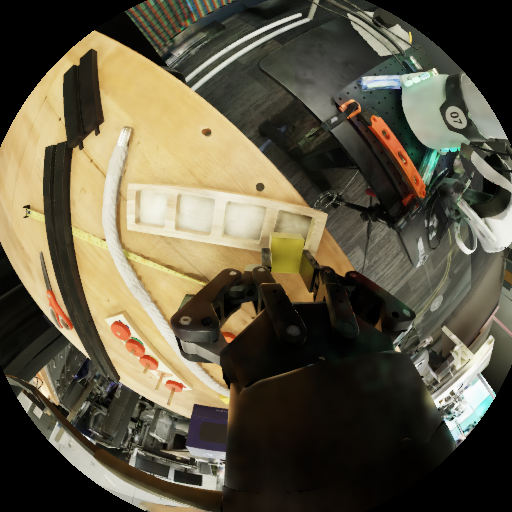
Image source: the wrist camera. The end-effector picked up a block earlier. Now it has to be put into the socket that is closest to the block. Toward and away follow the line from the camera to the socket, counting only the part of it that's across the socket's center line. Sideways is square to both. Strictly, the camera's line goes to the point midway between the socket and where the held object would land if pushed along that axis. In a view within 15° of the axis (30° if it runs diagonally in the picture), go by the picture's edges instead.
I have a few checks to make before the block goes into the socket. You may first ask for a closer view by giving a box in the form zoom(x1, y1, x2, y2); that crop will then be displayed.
zoom(200, 180, 320, 300)
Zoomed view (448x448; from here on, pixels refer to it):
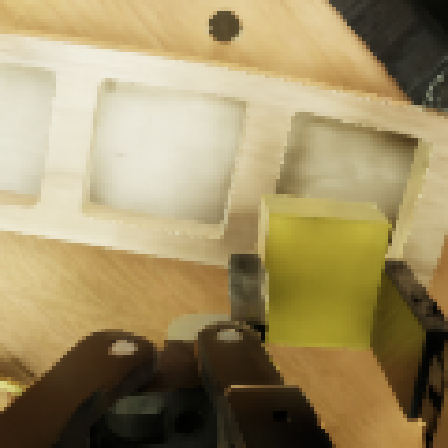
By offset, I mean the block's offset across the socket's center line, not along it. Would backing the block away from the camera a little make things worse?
Yes
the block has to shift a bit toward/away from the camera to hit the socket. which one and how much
toward, 4 mm
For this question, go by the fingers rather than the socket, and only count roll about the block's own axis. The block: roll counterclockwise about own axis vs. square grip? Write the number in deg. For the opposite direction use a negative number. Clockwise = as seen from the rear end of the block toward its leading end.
-2
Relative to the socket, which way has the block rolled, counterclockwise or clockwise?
counterclockwise
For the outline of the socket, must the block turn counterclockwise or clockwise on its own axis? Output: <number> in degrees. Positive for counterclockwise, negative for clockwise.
-7
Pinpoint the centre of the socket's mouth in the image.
(348, 193)
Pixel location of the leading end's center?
(311, 260)
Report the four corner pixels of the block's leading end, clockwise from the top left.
(261, 193), (374, 202), (355, 322), (248, 316)
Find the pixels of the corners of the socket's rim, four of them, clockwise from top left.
(293, 109), (433, 141), (396, 271), (262, 246)
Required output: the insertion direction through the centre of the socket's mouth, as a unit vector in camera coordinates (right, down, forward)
[-0.02, -0.38, 0.92]
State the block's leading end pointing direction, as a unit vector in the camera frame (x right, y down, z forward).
[-0.03, -0.37, 0.93]
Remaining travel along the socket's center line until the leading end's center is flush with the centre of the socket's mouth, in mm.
Hard to tell at this size: roughly 9 to 30 mm. A closer look would help.
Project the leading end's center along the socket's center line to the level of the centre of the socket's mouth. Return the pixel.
(300, 236)
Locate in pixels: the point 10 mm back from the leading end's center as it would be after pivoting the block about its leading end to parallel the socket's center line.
(317, 275)
